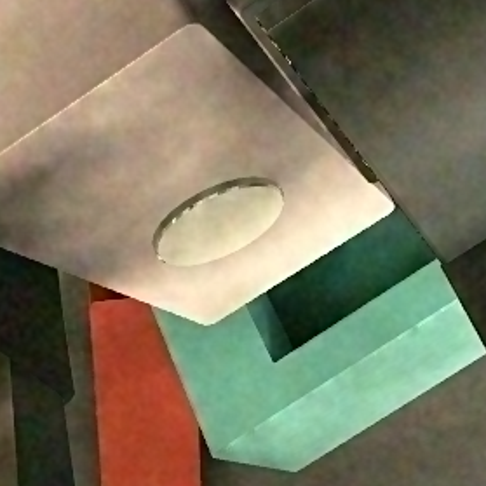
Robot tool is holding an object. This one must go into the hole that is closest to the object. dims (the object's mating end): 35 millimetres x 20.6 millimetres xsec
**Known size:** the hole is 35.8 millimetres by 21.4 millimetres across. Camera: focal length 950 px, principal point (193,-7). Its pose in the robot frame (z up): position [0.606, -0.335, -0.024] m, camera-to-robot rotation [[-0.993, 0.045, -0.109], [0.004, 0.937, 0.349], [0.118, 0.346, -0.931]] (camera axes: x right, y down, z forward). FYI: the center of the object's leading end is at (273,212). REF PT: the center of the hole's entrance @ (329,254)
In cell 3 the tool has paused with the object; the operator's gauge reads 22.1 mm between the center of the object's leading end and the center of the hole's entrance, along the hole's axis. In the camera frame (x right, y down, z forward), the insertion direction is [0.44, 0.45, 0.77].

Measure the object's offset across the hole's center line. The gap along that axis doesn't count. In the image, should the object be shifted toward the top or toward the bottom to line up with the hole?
Toward the bottom
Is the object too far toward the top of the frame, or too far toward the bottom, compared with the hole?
Too far toward the top
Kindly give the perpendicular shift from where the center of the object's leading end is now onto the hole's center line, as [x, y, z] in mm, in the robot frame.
[-1.3, 0.4, 1.8]
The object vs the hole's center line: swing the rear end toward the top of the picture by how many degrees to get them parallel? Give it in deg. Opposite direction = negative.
0.8
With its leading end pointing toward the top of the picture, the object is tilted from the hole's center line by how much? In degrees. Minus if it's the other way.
0.8
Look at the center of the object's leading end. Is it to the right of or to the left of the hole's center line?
left
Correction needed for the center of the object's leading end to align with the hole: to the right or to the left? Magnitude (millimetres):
1.6 mm right
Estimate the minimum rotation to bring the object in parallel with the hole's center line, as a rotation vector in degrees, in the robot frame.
[1, 0, -1]
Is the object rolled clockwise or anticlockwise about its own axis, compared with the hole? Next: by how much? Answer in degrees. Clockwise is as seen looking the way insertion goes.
1.4 deg clockwise
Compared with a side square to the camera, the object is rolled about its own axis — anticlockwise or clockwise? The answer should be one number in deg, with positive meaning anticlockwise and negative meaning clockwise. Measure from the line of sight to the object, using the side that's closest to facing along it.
-26.9
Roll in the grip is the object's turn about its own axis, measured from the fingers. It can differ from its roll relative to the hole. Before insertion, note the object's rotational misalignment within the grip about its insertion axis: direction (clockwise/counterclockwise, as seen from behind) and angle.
Clockwise, 2.2°
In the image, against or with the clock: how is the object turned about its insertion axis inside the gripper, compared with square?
with the clock
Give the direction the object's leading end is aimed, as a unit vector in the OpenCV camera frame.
[0.45, 0.44, 0.78]
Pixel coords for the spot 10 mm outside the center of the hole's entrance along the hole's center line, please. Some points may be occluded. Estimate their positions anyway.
(310,239)
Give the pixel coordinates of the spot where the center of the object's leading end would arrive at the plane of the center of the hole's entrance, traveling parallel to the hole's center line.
(320,246)
